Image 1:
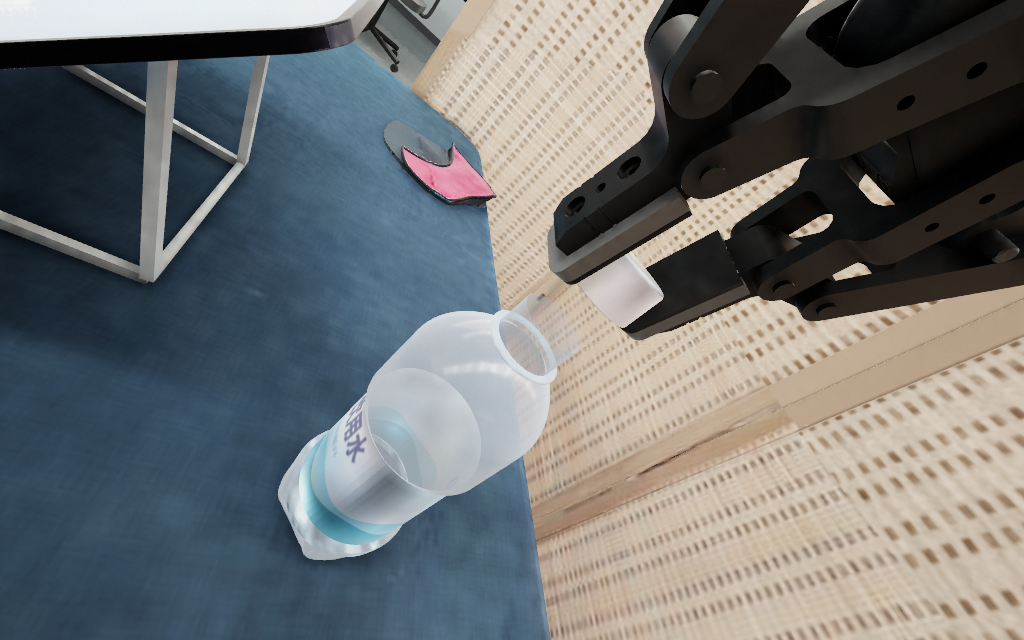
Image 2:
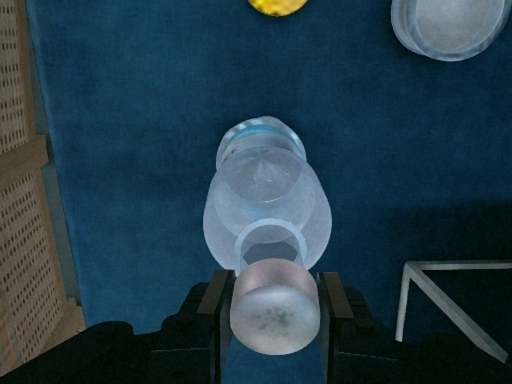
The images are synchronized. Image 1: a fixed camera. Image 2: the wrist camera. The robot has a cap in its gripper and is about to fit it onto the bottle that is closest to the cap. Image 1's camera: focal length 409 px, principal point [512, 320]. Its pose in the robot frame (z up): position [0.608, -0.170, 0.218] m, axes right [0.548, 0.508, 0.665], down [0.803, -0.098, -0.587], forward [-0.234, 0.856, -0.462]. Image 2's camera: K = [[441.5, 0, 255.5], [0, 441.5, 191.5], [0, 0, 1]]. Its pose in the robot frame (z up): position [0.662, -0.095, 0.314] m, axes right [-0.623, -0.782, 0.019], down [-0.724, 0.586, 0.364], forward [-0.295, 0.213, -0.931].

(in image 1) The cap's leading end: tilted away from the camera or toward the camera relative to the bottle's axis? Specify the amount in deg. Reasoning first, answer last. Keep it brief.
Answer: If it were straight, the cap would be seen about 74° from end-on
It's seen about 79° from end-on
Its tail end leans 79 - 74 = 5° away from the camera, so its leading end points toward the camera
Answer: toward, 5°

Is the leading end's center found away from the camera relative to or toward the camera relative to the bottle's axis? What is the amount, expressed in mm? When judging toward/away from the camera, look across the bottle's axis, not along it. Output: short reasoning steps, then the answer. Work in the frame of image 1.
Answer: Image 1: leading end at [594, 289], bottle at [526, 345]
Image 2: leading end at [275, 293], bottle at [270, 251]
Let g be the gap along the axis, d the offset away from image 1's camera, and s the offset downward in image 1
s ≈ 0.2 mm
In image 1 it looks 27.5 mm out along the axis: 0.88 g + 0.47 d = 27.5
In image 2 it looks 0.3 mm across the axis (right is positive): -0.72 d - 0.69 s = 0.3
Solving: g = 31.6 mm, d = -0.6 mm
Answer: toward, 0.6 mm
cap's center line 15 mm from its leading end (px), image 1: [633, 258]
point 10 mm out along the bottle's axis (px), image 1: [546, 328]
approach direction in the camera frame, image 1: [-0.66, 0.59, 0.46]
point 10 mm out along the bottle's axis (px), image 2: [271, 263]
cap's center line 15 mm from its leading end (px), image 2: [274, 322]
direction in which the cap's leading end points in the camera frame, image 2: [0.05, -0.43, 0.90]
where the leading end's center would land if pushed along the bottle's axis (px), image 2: [270, 250]
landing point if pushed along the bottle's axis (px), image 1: [525, 345]
